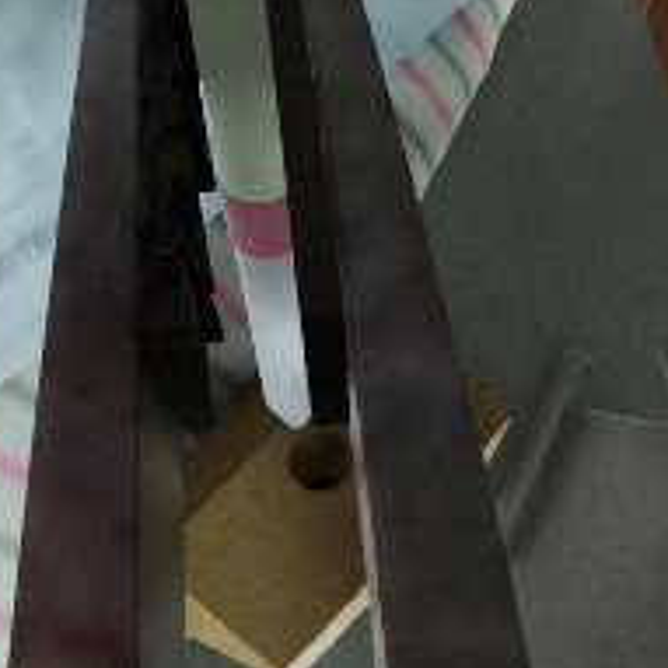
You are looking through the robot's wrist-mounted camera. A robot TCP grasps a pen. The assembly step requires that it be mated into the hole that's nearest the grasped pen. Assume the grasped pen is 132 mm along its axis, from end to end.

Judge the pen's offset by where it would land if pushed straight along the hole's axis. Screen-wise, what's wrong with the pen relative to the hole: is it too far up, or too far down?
It's too far up on the screen.
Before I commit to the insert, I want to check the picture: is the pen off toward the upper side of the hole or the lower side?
It's off toward the upper side in the picture.
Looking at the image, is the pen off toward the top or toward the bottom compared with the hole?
It's off toward the top of the image.
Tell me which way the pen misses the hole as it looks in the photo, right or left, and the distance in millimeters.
Left, 3.7 millimeters
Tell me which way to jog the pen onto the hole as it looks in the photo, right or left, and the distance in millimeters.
Right, 3.7 millimeters
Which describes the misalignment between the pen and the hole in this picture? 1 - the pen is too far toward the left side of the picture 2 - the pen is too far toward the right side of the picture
1
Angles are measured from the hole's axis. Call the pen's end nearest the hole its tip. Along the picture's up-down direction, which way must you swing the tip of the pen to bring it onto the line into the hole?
Upward
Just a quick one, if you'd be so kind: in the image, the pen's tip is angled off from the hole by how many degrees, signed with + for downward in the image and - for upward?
+7°
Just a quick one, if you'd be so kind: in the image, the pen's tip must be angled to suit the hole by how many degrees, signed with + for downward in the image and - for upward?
-7°
